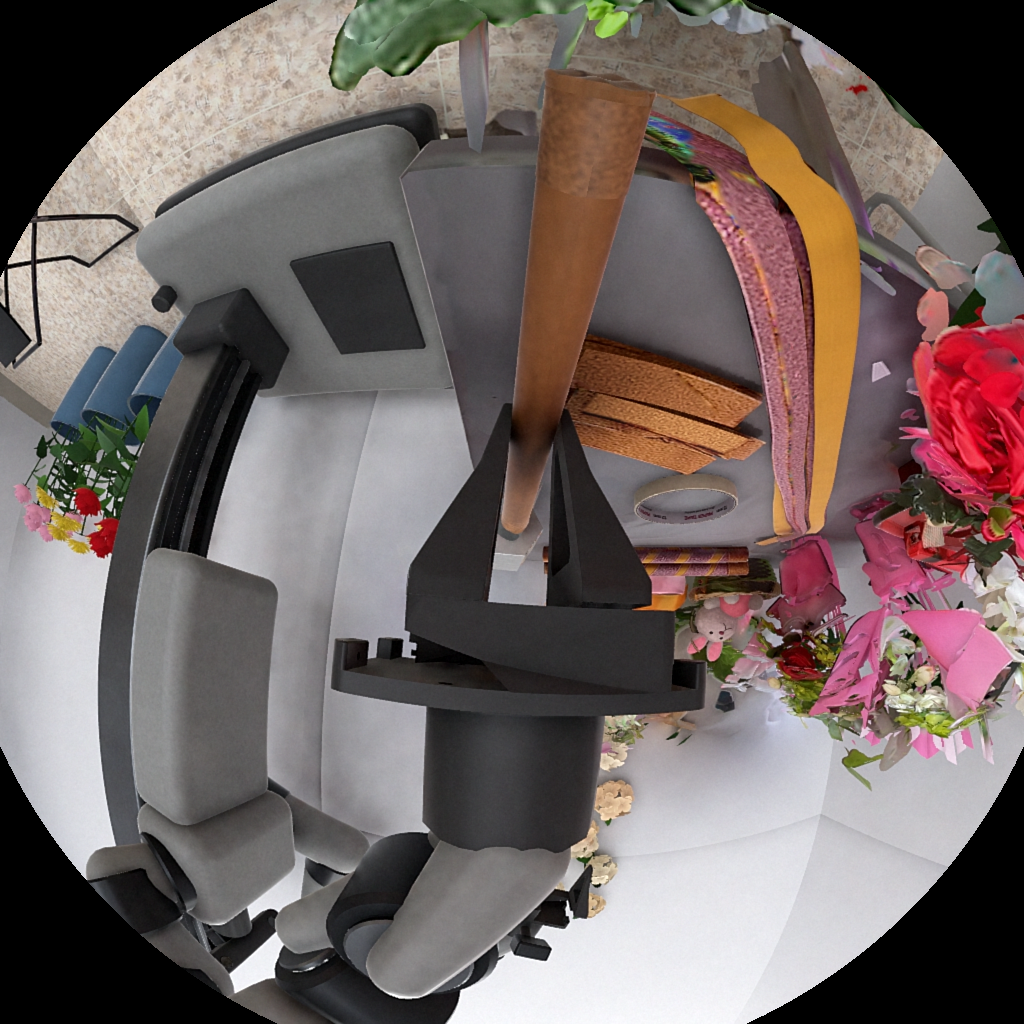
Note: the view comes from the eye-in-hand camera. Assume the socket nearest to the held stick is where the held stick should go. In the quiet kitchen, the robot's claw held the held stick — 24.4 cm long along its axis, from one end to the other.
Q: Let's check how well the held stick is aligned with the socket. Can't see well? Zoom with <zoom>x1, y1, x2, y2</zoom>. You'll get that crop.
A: <zoom>460, 470, 560, 570</zoom>
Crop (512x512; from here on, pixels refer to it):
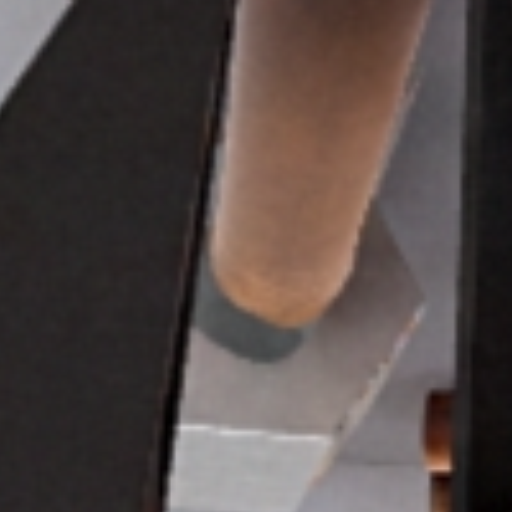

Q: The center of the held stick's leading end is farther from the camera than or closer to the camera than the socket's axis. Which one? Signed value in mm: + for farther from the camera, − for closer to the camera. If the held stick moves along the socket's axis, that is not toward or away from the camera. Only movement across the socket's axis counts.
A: 4

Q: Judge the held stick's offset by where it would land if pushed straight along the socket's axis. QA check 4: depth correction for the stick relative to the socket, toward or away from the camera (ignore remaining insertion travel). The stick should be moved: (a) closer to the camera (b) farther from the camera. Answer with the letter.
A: a

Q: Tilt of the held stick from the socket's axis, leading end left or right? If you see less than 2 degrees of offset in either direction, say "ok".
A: ok

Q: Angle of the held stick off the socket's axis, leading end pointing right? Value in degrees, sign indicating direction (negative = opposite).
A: 1

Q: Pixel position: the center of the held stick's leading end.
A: (281, 257)

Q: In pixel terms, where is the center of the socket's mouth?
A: (255, 286)

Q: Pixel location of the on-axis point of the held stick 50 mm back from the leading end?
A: (308, 124)

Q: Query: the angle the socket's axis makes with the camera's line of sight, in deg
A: 17 degrees

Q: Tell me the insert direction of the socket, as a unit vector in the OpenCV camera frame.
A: [-0.07, 0.31, 0.95]

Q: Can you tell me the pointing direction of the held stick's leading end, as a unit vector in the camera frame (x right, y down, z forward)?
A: [-0.05, 0.31, 0.95]

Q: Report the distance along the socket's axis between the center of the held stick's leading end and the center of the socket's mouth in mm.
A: 2 mm

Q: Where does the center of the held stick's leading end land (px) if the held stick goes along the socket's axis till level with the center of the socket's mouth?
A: (280, 262)
